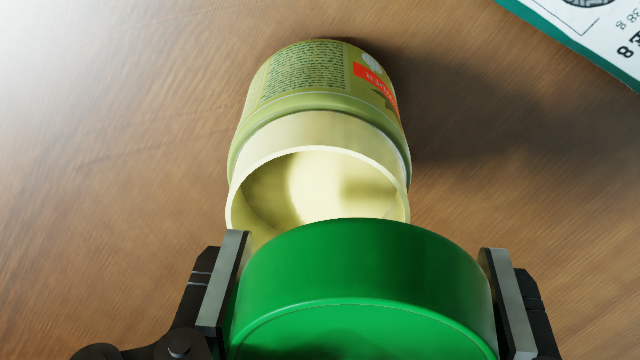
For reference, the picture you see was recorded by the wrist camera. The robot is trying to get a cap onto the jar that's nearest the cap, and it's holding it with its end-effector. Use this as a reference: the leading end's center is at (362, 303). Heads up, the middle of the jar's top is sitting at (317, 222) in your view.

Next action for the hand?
Tilt the cap's back end 4° right and 5° toward the camera, pivoting on its leading end. Move the cap 13 mm left and 3 mm away from the camera. Then slide it straight on.
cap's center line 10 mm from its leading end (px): (361, 335)
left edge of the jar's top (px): (225, 222)
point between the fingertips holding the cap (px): (362, 258)
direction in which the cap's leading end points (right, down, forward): [0.08, -0.67, 0.74]
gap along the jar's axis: 37 mm
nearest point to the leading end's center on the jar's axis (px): (314, 310)
